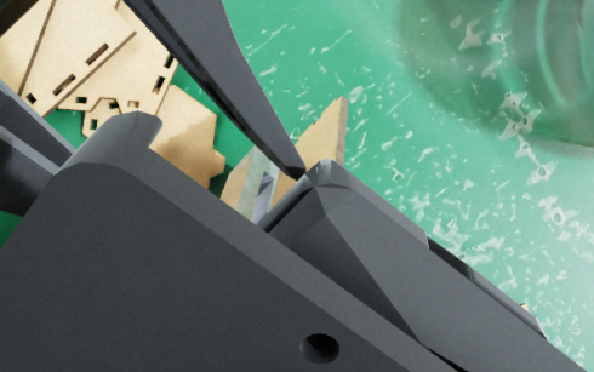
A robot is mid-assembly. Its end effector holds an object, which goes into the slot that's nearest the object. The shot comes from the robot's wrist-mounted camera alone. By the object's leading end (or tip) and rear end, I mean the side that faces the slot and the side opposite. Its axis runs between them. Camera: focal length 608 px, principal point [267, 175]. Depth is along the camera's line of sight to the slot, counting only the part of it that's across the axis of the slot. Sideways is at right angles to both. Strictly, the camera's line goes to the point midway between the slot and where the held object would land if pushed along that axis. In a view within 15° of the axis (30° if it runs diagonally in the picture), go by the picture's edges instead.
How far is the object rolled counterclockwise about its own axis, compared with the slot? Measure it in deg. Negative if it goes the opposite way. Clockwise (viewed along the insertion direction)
1

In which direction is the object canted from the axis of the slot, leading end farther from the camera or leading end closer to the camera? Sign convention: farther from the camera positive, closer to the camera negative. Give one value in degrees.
3

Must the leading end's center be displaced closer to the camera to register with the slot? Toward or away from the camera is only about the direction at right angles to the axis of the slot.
Yes
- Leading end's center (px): [276, 200]
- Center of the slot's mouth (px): [258, 219]
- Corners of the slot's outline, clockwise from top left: [264, 170], [274, 178], [249, 285], [235, 275]
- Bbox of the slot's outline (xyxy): [235, 170, 274, 285]
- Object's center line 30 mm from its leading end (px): [339, 136]
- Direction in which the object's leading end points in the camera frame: [-0.61, 0.64, 0.48]
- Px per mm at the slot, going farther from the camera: 1.6
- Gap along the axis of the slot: 5.6 mm
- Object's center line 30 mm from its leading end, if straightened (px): [340, 134]
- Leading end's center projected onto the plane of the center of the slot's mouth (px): [265, 212]
